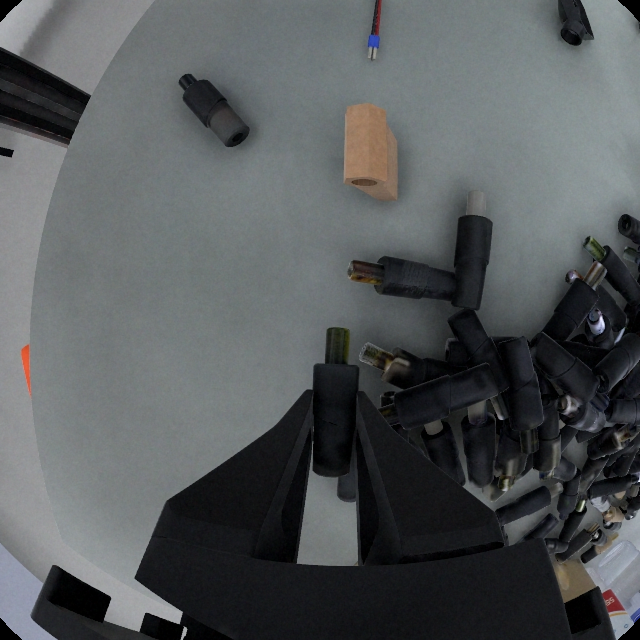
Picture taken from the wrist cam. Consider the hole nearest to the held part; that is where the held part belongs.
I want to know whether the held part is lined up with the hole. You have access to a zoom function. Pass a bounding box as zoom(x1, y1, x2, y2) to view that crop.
zoom(210, 130, 540, 460)
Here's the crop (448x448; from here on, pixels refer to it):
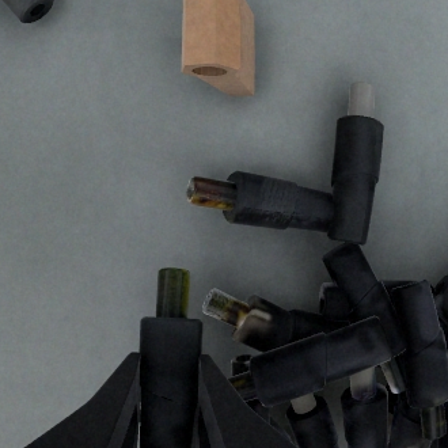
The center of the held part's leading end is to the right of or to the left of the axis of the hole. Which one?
left
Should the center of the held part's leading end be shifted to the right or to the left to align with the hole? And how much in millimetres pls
right, 8 mm
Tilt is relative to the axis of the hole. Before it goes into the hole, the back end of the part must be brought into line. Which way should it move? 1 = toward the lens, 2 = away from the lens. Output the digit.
2
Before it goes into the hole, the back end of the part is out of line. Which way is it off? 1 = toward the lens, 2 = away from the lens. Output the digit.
1
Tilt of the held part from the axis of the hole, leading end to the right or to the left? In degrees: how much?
left, 1 deg
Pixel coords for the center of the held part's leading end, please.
[173, 269]
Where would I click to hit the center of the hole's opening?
[209, 71]
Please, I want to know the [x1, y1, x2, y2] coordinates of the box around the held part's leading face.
[158, 267, 190, 272]
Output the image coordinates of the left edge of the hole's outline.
[191, 70]
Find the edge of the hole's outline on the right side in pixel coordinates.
[227, 72]
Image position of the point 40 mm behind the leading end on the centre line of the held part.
[167, 409]
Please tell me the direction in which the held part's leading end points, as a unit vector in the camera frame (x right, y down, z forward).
[0.05, -0.99, 0.16]
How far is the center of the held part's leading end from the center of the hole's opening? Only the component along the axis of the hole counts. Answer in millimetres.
57 mm
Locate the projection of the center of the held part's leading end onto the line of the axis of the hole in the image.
[201, 271]
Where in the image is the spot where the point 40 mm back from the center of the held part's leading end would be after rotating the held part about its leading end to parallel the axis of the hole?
[167, 392]
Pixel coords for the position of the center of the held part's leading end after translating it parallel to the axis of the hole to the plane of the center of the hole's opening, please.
[181, 70]
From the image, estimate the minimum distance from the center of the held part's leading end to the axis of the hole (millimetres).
8 mm
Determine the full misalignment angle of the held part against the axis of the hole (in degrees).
20 deg
